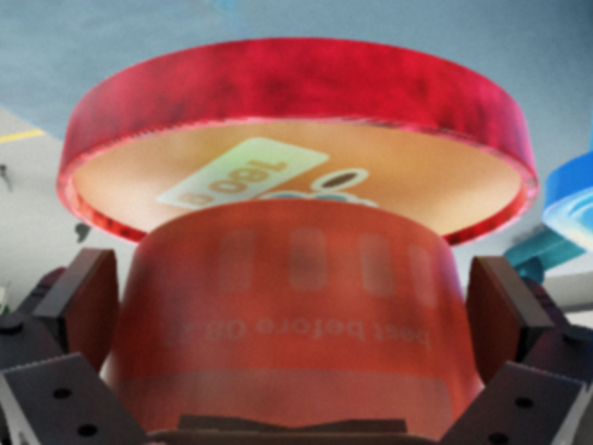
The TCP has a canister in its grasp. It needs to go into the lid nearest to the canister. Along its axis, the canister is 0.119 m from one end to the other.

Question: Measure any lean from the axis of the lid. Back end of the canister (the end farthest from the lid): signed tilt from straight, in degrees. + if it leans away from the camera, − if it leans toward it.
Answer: -11.1°

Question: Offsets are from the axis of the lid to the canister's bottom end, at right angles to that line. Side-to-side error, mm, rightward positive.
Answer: -1 mm

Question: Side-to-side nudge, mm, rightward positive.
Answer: 1 mm

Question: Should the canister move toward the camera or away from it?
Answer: toward

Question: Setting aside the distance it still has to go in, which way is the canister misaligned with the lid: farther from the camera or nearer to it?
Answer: Farther
